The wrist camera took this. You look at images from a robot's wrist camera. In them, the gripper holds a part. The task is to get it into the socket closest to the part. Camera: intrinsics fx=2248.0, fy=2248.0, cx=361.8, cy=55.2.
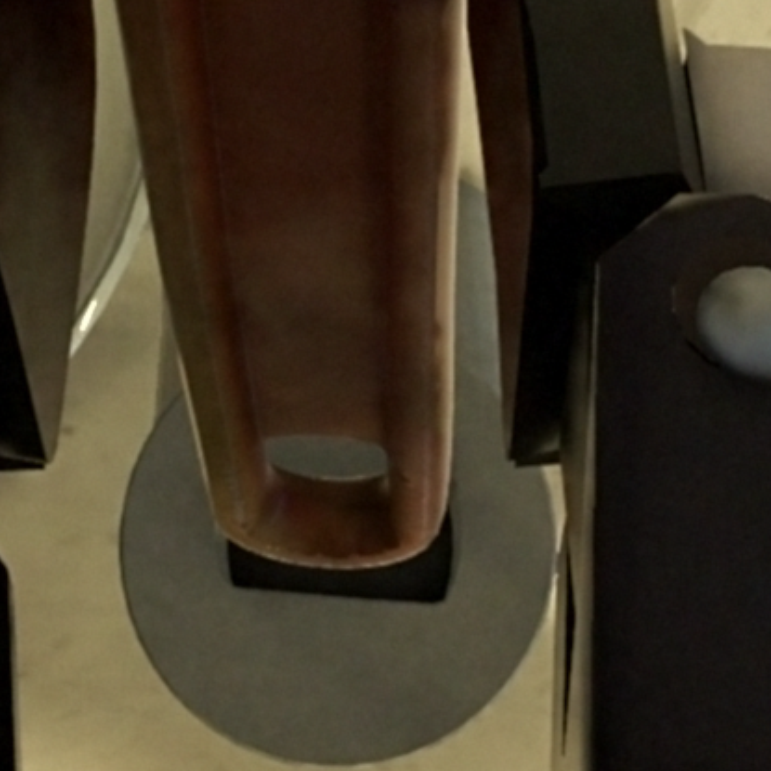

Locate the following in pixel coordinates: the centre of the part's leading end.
[332, 534]
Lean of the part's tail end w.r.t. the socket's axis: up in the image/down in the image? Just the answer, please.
Up
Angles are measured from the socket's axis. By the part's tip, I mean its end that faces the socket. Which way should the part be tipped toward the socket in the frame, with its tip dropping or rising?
rising
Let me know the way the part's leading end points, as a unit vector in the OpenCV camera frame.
[0.01, 0.55, 0.84]
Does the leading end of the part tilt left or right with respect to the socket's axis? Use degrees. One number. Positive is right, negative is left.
1
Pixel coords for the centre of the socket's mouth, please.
[338, 540]
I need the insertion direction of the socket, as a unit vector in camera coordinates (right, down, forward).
[0.00, 0.29, 0.96]
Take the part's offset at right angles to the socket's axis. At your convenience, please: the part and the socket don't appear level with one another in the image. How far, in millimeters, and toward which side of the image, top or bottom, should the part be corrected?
Toward the top, 2.3 mm
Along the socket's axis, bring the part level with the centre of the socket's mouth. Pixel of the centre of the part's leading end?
[336, 562]
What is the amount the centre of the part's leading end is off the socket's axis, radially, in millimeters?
2.3 mm
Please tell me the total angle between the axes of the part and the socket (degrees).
17°
